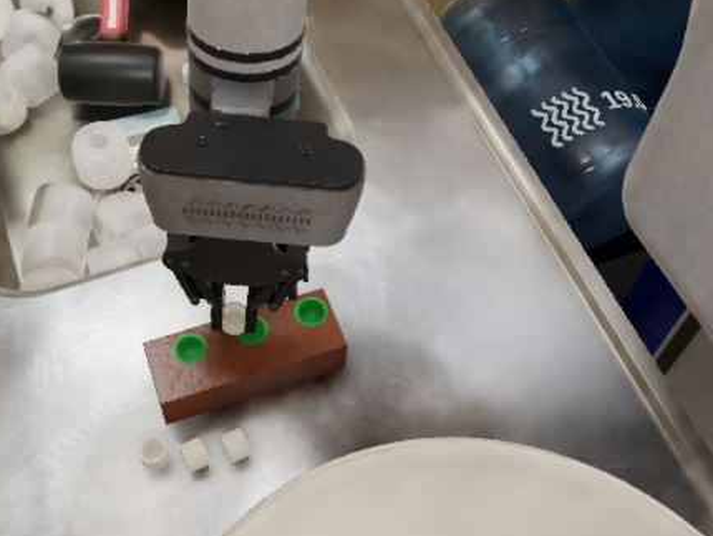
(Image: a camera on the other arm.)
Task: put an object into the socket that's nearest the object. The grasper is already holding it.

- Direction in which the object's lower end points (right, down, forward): [-0.06, 0.42, 0.91]
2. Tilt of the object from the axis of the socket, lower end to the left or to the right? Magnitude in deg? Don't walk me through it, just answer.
Left, 2°
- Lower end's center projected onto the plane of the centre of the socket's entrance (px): (235, 329)
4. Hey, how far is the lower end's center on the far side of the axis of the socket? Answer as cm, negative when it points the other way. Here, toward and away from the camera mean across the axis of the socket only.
+0.2
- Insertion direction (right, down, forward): [-0.01, 0.56, 0.83]
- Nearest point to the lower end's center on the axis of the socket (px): (250, 322)
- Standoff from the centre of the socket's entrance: 1.0 cm
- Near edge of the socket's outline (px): (252, 342)
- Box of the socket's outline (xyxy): [237, 317, 265, 342]
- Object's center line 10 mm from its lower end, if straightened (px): (233, 314)
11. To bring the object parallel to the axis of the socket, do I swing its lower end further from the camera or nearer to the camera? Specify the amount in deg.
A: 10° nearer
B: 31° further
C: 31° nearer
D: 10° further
A
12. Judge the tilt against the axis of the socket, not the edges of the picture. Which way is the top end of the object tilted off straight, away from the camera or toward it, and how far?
Toward the camera, 10 degrees
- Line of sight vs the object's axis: 19°
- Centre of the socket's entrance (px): (251, 330)
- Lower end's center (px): (234, 322)
